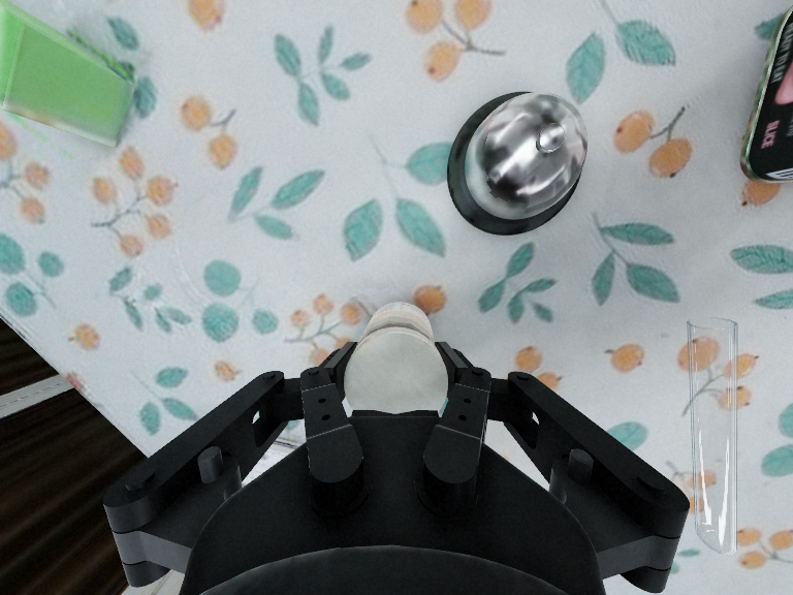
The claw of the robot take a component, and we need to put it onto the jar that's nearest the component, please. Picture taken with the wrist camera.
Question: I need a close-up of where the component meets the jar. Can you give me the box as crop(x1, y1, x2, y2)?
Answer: crop(330, 260, 500, 430)
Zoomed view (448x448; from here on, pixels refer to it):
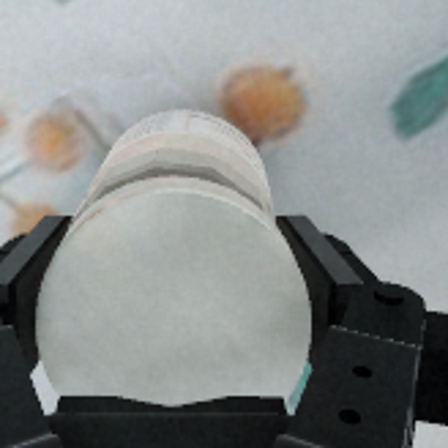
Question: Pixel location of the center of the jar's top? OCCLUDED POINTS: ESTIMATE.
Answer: (171, 265)
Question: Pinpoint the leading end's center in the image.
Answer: (173, 301)
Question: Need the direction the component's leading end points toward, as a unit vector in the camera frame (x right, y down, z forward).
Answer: [0.01, -0.08, 1.00]
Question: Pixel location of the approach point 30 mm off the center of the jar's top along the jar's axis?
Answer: (158, 348)
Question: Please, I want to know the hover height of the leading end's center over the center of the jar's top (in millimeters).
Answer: 4
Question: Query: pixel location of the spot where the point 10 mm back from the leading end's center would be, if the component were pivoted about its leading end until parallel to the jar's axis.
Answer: (170, 327)
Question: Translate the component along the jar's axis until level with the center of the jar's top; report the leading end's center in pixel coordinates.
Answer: (175, 291)
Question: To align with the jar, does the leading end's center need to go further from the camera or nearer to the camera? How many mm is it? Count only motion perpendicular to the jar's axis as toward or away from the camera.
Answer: 6 mm nearer
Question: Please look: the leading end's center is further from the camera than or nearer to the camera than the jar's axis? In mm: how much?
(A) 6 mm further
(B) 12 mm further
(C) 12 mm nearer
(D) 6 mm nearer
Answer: A
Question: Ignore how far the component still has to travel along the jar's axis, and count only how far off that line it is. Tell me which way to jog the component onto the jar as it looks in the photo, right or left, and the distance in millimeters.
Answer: Left, 2 millimeters
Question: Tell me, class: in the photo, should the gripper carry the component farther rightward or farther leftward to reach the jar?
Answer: It should carry it farther leftward.
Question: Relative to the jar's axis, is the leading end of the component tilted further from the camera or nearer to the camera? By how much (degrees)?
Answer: 8° further
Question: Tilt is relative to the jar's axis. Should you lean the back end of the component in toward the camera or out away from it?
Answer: away
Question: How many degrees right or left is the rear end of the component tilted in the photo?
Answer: 2° right.
